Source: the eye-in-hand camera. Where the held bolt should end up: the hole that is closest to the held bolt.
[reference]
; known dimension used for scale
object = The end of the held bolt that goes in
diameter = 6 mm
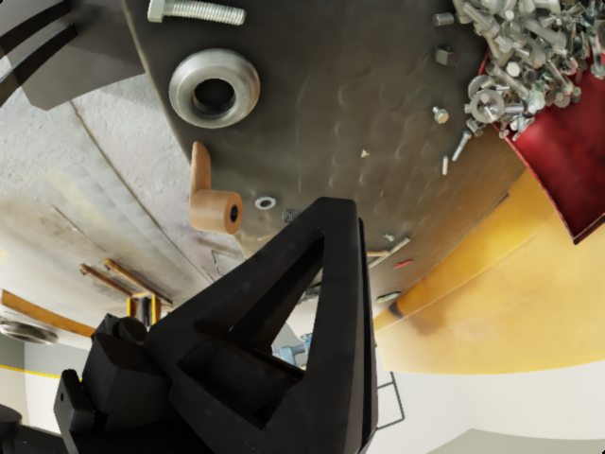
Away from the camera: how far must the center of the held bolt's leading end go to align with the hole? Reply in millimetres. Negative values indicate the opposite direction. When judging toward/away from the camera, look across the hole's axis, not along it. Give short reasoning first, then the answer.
Leading end at (285, 215), hole at (234, 213)
Gap along the axis ≈ 33.6 mm
Pushed straight in, it lands at (213, 207)
Its miss has a component of 21.1 px nearer to the camera
Scale that way ≈ 0.92 px/mm
Offset = 21.1 / 0.92 = 22.9 mm
Final answer: +22.9
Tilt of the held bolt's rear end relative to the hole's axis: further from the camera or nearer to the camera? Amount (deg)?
nearer, 22°
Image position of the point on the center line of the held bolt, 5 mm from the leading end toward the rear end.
(295, 216)
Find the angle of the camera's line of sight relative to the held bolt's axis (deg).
55°
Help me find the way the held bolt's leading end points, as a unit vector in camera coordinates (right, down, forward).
[-0.85, -0.10, 0.52]
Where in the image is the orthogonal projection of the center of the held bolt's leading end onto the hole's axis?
(295, 220)
